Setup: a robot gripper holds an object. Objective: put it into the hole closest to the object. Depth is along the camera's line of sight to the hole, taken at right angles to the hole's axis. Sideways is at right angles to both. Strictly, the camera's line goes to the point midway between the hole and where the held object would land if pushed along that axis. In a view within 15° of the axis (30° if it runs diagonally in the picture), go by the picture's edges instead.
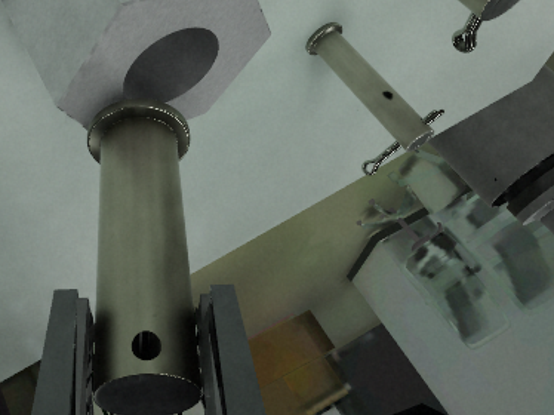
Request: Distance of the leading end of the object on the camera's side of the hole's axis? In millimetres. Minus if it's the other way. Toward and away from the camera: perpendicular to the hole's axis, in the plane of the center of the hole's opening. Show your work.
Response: Leading end at [138, 134], hole at [171, 68]
Gap along the axis ≈ 7.2 mm
Pushed straight in, it lands at [126, 113]
Its miss has a component of 13.0 px away from the camera
Scale that way ≈ 2.02 px/mm
Offset = 13.0 / 2.02 = 6.4 mm
Answer: -6.4

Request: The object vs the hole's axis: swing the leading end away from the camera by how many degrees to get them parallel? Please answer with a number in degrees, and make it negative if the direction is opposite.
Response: -20

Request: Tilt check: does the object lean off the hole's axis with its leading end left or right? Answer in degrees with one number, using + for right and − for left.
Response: 19
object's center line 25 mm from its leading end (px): [141, 213]
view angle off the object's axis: 46 degrees
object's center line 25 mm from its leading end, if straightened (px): [185, 213]
